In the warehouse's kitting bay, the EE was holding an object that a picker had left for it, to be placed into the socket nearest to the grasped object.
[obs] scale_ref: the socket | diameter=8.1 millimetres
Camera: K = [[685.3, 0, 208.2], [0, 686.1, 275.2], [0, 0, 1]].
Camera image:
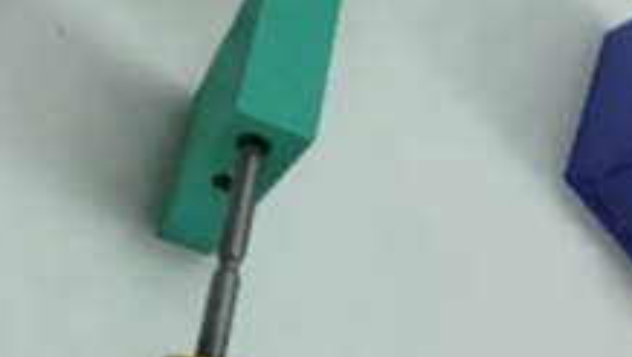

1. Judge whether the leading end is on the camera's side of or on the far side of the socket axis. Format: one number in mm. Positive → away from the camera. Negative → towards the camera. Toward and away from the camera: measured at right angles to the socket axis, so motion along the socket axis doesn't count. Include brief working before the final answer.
Leading end at (252, 147), socket at (253, 145)
Gap along the axis ≈ 1.0 mm
Pushed straight in, it lands at (253, 143)
Its miss has a component of 1.9 px towards the camera
Scale that way ≈ 2.73 px/mm
Offset = 1.9 / 2.73 = 0.7 mm
So: -0.7
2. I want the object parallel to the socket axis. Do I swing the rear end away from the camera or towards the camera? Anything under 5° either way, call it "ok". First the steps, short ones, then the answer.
Leading end at (252, 147)
30 mm back along its center line: (225, 280)
If it were straight, that would be at (224, 273)
The difference has a component of 7.5 px away from the camera
At about 2.02 px/mm, that's 7.5 / 2.02 = 3.7 mm
Its rear end leans asin(3.7 / 30) = 7° that way, so its leading end points towards the camera
So: Towards
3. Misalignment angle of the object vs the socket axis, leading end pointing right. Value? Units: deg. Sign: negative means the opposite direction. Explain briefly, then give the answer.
Leading end at (252, 147)
30 mm back along its center line: (225, 280)
If it were straight, that would be at (224, 273)
The difference has a component of 2.6 px right
At about 5.07 px/mm, that's 2.6 / 5.07 = 0.5 mm
Its rear end leans asin(0.5 / 30) = 1° that way, so its leading end points left
So: -1
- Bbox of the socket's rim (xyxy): [234, 133, 271, 156]
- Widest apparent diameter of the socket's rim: 38 px
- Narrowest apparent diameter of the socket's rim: 22 px
